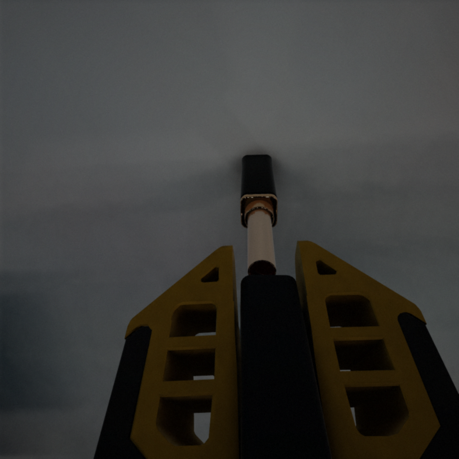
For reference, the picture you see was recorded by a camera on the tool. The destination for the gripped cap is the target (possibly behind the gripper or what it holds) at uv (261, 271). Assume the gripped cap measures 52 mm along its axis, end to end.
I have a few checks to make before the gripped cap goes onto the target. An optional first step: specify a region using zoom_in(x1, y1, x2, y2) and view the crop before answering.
zoom_in(160, 180, 390, 410)
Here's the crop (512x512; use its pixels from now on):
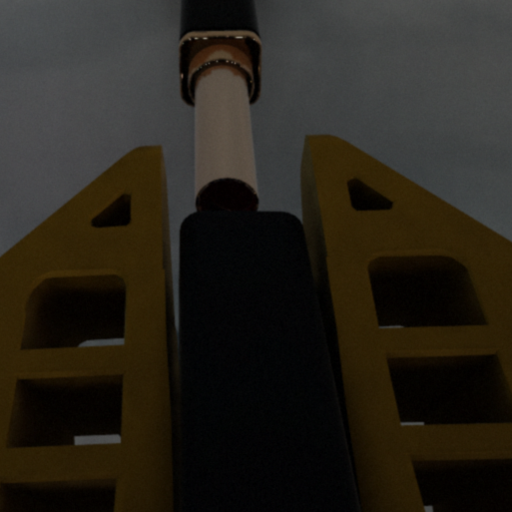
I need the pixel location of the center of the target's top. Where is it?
[226, 203]
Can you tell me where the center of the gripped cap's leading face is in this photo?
[239, 260]
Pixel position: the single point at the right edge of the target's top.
[259, 202]
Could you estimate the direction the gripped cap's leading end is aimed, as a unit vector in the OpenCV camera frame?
[0.02, -0.49, 0.87]
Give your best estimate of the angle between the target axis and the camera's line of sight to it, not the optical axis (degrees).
38
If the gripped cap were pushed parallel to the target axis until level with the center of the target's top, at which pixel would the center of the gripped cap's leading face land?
[234, 168]
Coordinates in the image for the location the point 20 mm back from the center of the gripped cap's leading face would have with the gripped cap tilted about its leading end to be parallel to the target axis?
[248, 389]
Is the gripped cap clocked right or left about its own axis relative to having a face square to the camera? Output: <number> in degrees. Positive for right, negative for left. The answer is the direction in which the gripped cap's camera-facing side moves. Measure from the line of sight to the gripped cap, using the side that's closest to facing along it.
7
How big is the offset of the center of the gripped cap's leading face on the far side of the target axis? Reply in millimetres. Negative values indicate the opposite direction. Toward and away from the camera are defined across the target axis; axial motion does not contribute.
-6
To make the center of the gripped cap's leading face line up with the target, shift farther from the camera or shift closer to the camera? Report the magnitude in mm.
6 mm farther
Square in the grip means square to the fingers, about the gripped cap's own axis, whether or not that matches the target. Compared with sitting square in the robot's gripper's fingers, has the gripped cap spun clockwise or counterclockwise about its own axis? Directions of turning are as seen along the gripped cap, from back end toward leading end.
Clockwise
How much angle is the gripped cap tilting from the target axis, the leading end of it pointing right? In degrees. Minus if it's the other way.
-1
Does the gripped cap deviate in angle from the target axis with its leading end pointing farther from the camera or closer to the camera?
Farther
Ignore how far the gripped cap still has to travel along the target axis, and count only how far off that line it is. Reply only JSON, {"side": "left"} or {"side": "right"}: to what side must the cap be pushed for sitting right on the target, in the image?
{"side": "left"}
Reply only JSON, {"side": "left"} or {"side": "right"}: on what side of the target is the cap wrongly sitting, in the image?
{"side": "right"}
